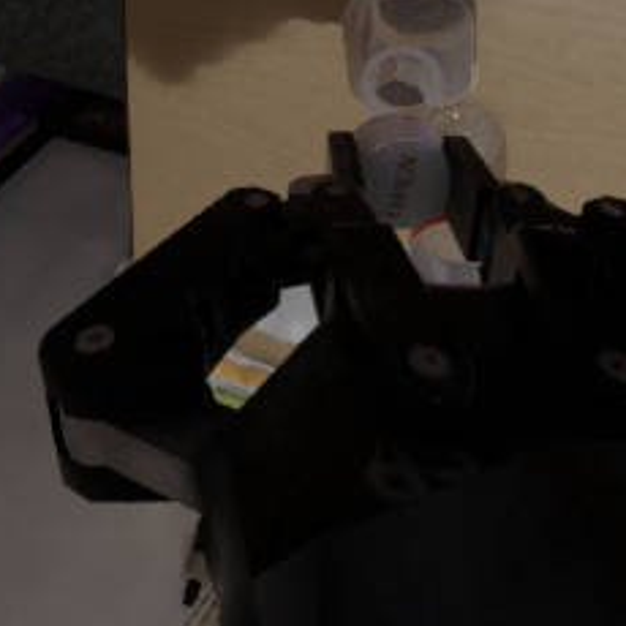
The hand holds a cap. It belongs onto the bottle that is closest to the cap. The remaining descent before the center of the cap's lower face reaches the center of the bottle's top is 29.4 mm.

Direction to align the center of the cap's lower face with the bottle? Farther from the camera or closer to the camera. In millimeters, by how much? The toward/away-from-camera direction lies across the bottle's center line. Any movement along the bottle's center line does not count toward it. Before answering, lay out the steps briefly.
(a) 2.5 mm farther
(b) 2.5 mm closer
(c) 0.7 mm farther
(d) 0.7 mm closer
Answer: Leading end at (391, 157), bottle at (396, 107)
Gap along the axis ≈ 29.4 mm
Pushed straight on, it lands at (400, 114)
Its miss has a component of 5.9 px farther from the camera
Scale that way ≈ 2.37 px/mm
Offset = 5.9 / 2.37 = 2.5 mm
Answer: b
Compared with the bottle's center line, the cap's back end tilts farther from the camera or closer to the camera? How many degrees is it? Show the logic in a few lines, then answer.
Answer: Leading end at (391, 157)
20 mm back along its center line: (401, 184)
If it were straight, that would be at (384, 193)
The difference has a component of 10.6 px closer to the camera
At about 2.74 px/mm, that's 10.6 / 2.74 = 3.9 mm
Its back end leans asin(3.9 / 20) = 11° that way, so its leading end points farther from the camera
Answer: Closer, 11°
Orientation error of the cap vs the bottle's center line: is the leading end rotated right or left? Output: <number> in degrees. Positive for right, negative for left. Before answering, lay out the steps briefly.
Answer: Leading end at (391, 157)
20 mm back along its center line: (401, 184)
If it were straight, that would be at (384, 193)
The difference has a component of 14.8 px right
At about 3.45 px/mm, that's 14.8 / 3.45 = 4.3 mm
Its back end leans asin(4.3 / 20) = 12° that way, so its leading end points left
Answer: -12
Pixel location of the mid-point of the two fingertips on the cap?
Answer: (394, 162)
